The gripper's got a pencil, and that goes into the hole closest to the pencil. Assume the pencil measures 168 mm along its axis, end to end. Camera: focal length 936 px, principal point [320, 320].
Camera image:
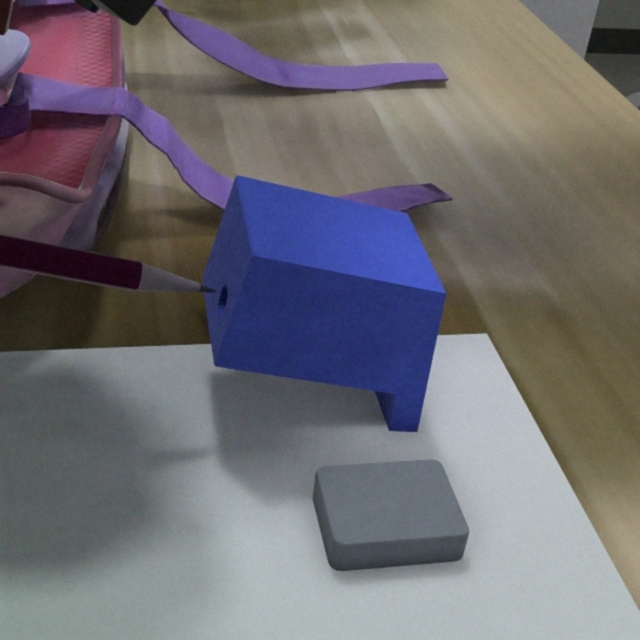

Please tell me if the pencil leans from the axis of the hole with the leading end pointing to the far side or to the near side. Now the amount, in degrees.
far side, 1 degree
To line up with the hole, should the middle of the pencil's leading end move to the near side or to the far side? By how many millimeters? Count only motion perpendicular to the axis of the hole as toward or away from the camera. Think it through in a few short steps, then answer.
Leading end at [215, 291], hole at [222, 300]
Gap along the axis ≈ 2.6 mm
Pushed straight in, it lands at [224, 292]
Its miss has a component of 0.3 px to the near side
Scale that way ≈ 0.87 px/mm
Offset = 0.3 / 0.87 = 0.3 mm
So: far side, 0.3 mm
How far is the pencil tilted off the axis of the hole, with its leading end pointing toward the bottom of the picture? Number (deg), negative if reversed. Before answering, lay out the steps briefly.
Leading end at [215, 291]
50 mm back along its center line: [25, 255]
If it were straight, that would be at [24, 256]
The difference has a component of 1.2 px toward the top of the picture
At about 3.96 px/mm, that's 1.2 / 3.96 = 0.3 mm
Its rear end leans asin(0.3 / 50) = 0° that way
So: 0
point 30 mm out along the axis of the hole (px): [112, 281]
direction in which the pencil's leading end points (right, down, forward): [0.92, 0.17, 0.36]
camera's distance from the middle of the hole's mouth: 25.7 cm
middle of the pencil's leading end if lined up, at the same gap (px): [213, 299]
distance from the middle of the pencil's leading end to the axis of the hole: 2.2 mm
